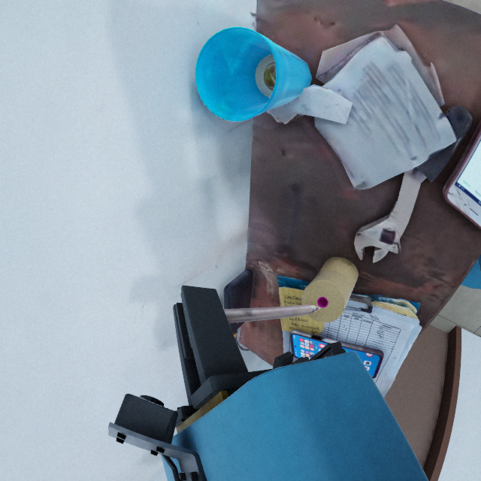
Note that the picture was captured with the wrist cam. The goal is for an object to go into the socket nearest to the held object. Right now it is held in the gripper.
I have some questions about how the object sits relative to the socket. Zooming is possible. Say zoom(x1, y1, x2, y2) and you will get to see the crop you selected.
zoom(270, 260, 370, 360)
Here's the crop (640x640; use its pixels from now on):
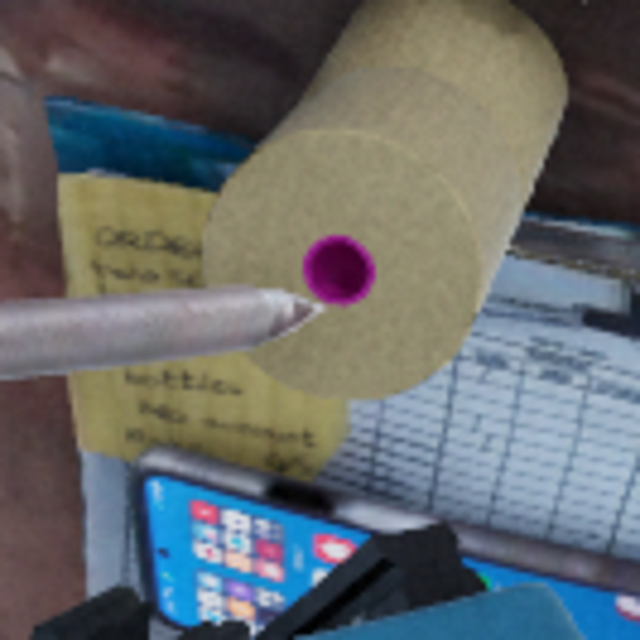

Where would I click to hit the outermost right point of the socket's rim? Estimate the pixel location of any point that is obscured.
[368, 276]

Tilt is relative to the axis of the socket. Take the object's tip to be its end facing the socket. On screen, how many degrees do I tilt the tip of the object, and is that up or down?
14°, up

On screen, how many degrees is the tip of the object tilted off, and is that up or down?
14°, down

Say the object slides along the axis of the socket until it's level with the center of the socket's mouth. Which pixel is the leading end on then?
[348, 268]

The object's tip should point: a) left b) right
a

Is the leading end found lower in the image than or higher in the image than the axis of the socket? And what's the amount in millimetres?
1 mm higher

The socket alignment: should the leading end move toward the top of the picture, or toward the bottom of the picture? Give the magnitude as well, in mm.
1 mm down

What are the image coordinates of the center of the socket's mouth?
[338, 270]

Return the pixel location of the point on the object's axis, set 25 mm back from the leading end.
[226, 319]

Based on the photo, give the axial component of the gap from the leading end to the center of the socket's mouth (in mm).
17

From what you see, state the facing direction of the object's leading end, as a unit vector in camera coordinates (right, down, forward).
[0.79, 0.14, 0.59]

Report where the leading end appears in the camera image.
[321, 308]
